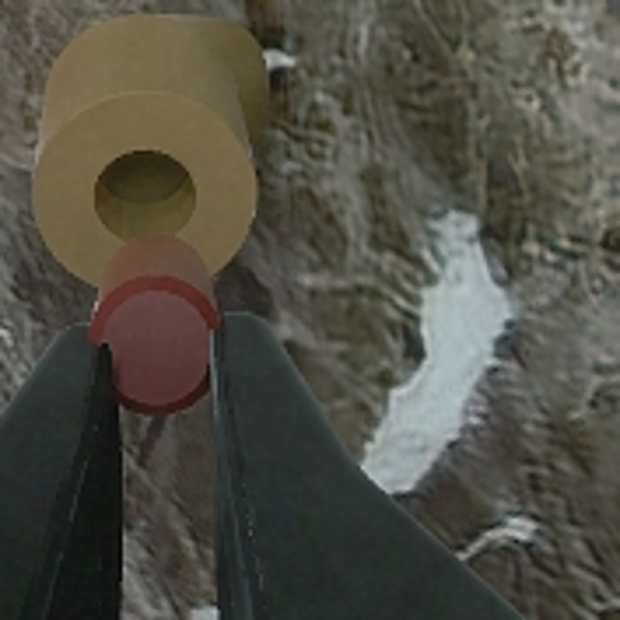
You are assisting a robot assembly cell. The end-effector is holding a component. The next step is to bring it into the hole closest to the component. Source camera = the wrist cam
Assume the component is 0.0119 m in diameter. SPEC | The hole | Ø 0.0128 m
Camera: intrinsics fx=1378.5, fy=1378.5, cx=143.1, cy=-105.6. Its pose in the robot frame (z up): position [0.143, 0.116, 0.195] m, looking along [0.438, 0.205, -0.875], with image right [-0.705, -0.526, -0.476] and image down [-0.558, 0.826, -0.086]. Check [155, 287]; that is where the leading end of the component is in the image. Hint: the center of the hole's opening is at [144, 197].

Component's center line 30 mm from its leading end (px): [156, 343]
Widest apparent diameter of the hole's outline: 103 px
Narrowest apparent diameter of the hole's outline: 93 px
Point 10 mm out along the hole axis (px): [146, 237]
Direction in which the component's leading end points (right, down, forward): [0.01, 0.12, 0.99]
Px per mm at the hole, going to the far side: 7.3
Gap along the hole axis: 0.0216 m
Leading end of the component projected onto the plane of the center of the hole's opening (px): [151, 195]

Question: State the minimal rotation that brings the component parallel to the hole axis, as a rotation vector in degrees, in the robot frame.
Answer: [-14, -13, -10]

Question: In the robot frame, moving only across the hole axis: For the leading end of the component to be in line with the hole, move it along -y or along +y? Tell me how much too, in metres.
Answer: +y, 0.0006 m

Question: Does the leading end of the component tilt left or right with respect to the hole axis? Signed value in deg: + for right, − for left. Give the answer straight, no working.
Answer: 1

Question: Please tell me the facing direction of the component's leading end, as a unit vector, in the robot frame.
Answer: [0.36, 0.30, -0.88]

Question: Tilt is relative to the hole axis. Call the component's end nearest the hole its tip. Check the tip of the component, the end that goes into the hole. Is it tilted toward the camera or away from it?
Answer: Away from it

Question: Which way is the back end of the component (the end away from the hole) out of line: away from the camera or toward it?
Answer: Toward it
